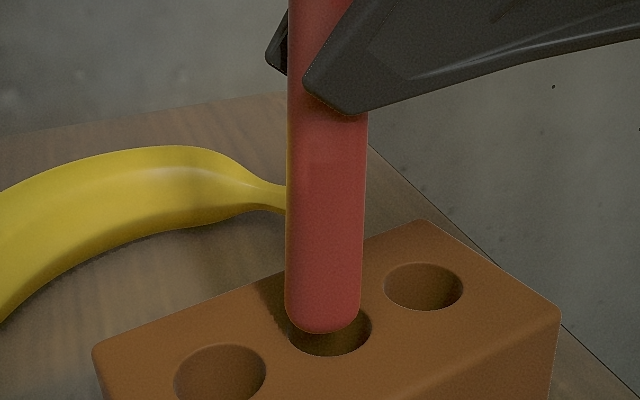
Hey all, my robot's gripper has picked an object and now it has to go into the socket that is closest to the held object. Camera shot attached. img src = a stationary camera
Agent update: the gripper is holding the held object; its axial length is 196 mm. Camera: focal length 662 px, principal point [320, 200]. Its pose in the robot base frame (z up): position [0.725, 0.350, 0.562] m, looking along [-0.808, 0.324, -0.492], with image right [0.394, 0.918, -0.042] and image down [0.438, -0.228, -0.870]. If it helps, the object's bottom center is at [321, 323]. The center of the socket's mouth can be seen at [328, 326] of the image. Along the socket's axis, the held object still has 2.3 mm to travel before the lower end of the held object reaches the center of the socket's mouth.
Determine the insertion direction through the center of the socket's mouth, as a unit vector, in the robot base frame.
[0.00, 0.00, -1.00]
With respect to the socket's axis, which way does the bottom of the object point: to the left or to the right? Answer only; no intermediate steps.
Left
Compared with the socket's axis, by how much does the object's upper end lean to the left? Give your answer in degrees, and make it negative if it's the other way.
-2
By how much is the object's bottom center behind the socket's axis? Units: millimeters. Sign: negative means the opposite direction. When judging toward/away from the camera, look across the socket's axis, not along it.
-1.4
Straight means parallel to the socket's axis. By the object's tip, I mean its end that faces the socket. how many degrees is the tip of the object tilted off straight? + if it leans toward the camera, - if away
+3°
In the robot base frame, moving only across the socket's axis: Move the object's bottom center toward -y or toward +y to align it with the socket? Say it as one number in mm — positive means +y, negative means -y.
2.0
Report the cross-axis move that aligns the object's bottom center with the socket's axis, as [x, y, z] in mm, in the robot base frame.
[-0.6, 2.0, 0.0]
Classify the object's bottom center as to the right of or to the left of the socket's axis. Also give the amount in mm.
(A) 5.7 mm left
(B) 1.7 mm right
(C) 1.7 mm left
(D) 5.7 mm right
C
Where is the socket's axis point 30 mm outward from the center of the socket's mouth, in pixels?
[323, 217]
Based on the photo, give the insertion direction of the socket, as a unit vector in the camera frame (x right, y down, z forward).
[0.04, 0.87, 0.49]
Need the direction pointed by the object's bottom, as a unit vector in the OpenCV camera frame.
[0.00, 0.89, 0.45]
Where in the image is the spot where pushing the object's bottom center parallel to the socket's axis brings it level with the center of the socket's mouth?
[321, 330]
